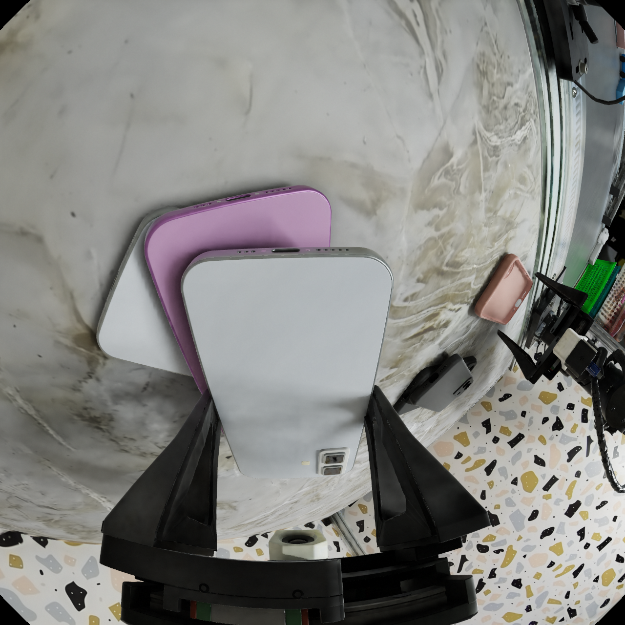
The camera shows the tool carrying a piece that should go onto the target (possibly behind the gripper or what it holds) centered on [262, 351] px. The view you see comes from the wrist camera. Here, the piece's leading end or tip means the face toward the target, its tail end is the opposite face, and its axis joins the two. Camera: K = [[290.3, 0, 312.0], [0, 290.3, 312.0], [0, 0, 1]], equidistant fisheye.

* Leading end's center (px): [292, 399]
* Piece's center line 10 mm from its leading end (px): [292, 416]
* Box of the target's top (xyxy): [134, 184, 334, 442]
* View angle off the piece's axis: 50 degrees
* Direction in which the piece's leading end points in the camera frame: [-0.07, -0.54, 0.84]
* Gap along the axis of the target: 23 mm
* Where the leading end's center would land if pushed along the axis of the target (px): [273, 365]
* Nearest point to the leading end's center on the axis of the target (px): [281, 387]

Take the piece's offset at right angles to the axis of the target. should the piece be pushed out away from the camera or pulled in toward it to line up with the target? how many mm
pulled in toward the camera, 13 mm

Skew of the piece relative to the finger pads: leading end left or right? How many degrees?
Left, 1 degree

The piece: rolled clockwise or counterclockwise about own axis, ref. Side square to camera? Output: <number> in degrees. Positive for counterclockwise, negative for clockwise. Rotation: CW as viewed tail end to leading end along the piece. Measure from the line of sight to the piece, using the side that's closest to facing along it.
1

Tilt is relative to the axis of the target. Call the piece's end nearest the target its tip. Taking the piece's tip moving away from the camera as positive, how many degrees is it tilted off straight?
13°

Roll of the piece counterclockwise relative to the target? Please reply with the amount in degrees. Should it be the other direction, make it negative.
-3

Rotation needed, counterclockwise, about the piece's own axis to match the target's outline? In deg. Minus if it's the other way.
3

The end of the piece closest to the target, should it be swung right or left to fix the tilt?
It should be swung left.

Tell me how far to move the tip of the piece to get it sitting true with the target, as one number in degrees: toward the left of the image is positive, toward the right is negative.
21°
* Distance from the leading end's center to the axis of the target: 13 mm
